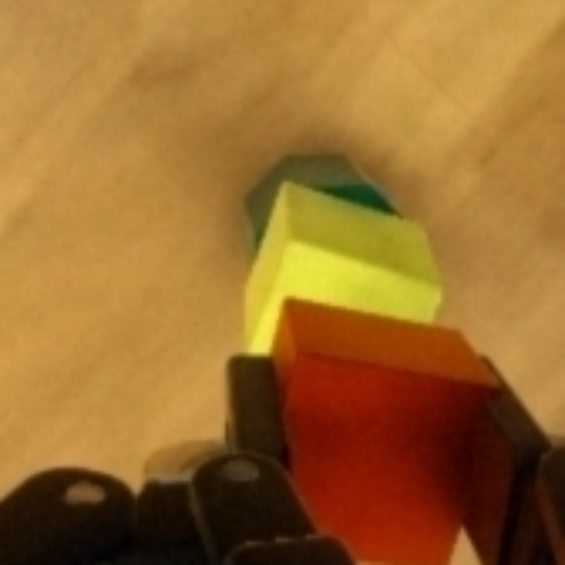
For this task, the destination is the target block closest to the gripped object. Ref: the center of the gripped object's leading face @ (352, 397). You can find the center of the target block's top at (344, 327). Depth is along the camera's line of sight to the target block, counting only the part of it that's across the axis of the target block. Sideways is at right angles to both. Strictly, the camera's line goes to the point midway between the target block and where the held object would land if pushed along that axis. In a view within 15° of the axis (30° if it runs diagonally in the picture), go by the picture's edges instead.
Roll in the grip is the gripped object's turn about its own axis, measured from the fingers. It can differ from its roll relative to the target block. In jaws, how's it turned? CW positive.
+12°
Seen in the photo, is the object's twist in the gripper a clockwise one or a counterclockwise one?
It's a clockwise twist.
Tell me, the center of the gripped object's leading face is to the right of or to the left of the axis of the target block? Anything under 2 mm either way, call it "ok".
Left
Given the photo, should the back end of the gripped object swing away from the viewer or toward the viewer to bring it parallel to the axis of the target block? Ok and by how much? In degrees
Away, 1 degree
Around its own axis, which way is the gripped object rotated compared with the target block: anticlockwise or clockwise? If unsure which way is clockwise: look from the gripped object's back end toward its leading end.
Anticlockwise
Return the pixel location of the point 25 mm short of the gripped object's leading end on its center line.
(378, 462)
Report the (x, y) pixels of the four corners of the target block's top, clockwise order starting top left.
(288, 238), (446, 287), (396, 410), (242, 366)
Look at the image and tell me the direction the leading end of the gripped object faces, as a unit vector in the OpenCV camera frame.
[-0.02, -0.28, 0.96]
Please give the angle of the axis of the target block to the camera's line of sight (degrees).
23 degrees
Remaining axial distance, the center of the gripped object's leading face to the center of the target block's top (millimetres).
31.6 mm
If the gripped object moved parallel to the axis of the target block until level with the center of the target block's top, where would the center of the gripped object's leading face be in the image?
(326, 333)
